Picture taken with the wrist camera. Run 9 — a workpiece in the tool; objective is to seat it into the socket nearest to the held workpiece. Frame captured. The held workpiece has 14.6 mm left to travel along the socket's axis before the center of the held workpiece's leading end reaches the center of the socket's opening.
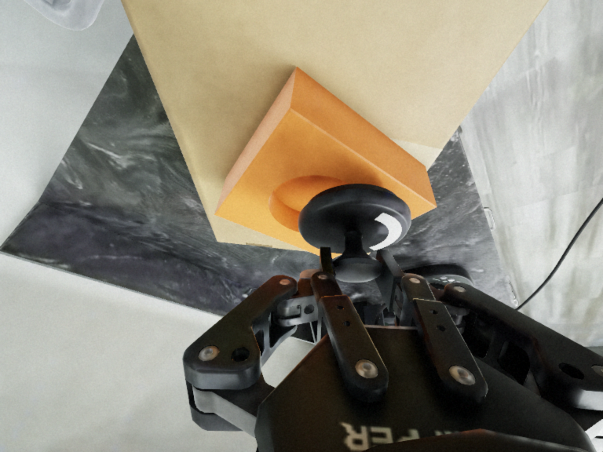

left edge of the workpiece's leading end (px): (304, 215)
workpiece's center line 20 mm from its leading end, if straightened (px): (352, 238)
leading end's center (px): (351, 214)
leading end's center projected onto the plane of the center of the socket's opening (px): (350, 198)
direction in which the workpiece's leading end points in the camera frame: [0.05, -0.86, 0.50]

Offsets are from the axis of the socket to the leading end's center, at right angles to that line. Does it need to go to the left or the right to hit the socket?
left

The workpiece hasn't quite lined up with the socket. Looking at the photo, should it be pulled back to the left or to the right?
It should be pulled back to the left.
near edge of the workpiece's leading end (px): (355, 183)
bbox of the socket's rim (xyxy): [268, 175, 365, 234]

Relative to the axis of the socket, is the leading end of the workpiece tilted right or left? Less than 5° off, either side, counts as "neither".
neither

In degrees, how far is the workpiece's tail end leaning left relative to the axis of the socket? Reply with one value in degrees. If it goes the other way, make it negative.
-1
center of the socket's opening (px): (316, 209)

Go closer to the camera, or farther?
Farther.

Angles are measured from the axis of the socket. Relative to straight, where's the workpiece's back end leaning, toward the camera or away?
It's leaning away from the camera.

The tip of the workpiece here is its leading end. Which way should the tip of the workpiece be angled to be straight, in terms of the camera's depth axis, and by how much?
Away from the camera, 3°
